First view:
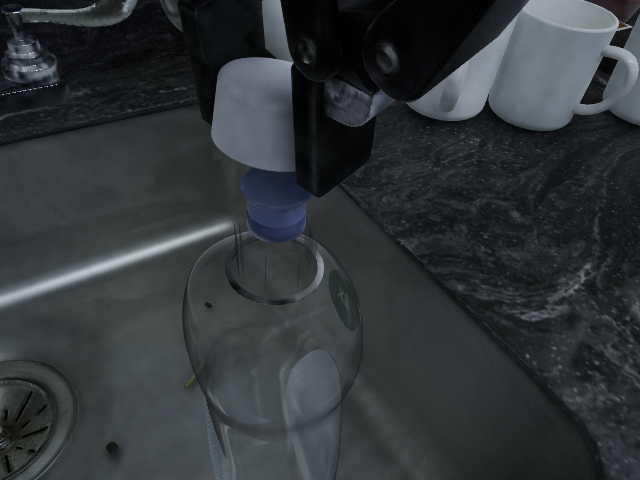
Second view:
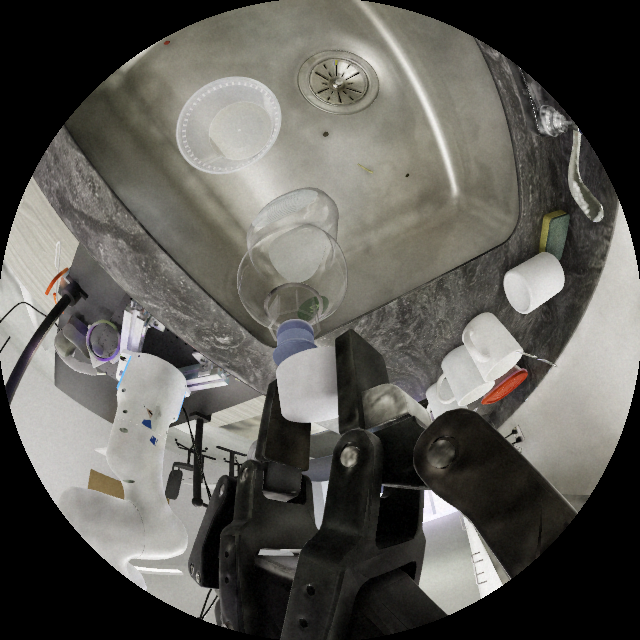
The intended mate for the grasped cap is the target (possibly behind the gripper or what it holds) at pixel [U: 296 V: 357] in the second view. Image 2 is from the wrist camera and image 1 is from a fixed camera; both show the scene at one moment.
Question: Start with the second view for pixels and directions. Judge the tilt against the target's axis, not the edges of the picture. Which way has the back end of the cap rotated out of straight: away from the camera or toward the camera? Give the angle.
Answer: Away from the camera, 8°
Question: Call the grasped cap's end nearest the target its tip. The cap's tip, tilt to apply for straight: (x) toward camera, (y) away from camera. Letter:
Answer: y
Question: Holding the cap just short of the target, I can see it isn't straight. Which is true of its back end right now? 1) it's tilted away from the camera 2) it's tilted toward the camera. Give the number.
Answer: 1
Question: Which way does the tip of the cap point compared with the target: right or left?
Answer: Left
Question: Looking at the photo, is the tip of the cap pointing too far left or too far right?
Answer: It's pointing too far left.
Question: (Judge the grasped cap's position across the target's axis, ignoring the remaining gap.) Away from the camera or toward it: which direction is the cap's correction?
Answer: Away from the camera.
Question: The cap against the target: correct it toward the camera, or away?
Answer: away
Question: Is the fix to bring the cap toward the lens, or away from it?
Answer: Away from the lens, 2 mm.
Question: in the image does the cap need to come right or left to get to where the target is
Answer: left
